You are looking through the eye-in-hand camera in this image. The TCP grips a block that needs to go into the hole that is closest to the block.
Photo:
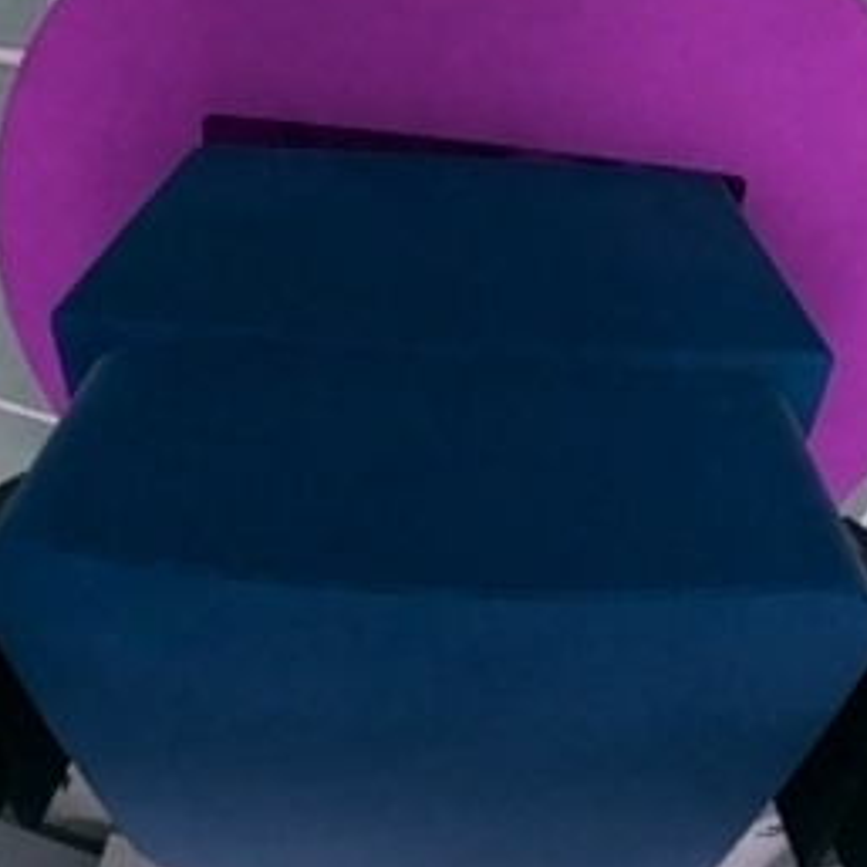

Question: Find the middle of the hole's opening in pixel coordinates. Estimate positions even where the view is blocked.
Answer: (450, 365)
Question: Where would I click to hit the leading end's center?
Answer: (443, 380)
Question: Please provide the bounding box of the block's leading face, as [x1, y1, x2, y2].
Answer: [188, 143, 721, 545]
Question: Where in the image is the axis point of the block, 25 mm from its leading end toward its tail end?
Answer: (434, 515)
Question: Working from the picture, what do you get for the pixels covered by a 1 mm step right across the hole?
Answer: 7.3
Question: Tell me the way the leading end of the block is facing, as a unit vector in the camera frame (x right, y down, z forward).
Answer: [0.00, -0.43, 0.90]
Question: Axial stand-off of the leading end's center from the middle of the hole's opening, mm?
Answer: 4.6 mm
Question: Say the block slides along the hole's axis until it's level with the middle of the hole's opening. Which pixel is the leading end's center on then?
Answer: (446, 359)
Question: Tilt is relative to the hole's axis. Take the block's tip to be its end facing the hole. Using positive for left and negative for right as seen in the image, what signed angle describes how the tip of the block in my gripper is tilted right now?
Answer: 3.4°
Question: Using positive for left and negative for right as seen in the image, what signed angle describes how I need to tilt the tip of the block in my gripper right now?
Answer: -3.4°
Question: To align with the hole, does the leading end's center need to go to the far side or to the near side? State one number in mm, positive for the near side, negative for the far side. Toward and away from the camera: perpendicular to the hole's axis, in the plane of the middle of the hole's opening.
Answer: -1.0
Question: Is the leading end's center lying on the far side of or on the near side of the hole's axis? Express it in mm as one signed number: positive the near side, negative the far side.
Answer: 1.0
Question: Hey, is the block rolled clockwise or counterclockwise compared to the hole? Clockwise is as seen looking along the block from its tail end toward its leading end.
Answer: counterclockwise
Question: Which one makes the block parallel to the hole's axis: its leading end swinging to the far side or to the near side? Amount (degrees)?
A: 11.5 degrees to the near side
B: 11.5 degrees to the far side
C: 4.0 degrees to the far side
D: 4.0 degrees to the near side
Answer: D
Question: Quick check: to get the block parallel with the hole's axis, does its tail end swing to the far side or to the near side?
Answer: far side
